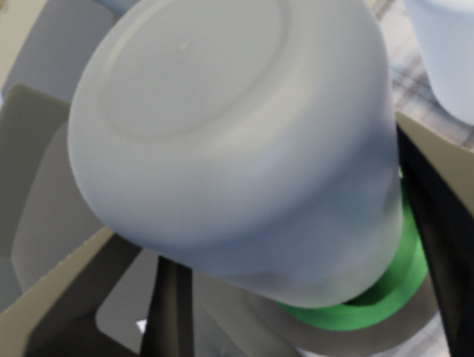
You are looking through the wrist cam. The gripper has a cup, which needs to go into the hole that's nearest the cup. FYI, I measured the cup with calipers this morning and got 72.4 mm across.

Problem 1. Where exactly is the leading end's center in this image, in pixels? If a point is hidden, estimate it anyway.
(313, 219)

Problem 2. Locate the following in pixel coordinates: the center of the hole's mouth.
(335, 229)

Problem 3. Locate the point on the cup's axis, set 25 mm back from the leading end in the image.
(298, 198)

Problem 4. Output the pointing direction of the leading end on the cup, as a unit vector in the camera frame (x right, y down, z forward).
[0.25, 0.37, 0.90]

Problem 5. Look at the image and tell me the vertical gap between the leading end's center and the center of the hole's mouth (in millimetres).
17

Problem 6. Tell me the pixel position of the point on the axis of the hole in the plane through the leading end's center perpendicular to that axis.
(319, 226)

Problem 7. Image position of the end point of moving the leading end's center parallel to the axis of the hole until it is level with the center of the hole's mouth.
(329, 223)

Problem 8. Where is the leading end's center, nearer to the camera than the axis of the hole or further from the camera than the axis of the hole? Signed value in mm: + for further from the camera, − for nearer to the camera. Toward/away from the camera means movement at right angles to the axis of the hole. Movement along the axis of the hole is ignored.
3

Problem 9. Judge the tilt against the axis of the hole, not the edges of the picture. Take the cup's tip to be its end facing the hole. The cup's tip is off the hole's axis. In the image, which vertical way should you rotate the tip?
Up

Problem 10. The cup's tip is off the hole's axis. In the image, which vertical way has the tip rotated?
Down

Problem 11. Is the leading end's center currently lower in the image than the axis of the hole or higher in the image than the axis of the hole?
higher

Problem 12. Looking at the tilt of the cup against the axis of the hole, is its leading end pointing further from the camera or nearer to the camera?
further
